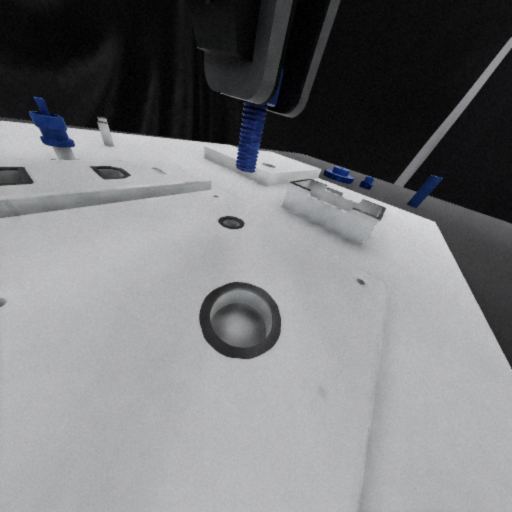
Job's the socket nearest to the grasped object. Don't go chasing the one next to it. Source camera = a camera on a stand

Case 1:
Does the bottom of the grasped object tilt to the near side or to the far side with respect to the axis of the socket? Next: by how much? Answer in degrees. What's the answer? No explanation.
far side, 1°
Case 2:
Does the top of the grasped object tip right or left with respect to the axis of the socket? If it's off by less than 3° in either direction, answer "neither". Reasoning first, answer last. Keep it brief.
Bottom at x=245, y=169
10 mm back along its center line: x=250, y=139
If it were straight, that would be at x=249, y=139
The difference has a component of 0.5 px right
At about 2.79 px/mm, that's 0.5 / 2.79 = 0.2 mm
Its top leans asin(0.2 / 10) = 1° that way, so its bottom points left
Final answer: neither
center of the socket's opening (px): x=231, y=222
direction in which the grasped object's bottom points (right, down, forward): [-0.22, 0.74, 0.64]
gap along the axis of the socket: 24.8 mm
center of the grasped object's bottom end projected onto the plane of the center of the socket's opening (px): x=237, y=223
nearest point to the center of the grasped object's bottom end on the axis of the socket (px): x=238, y=167
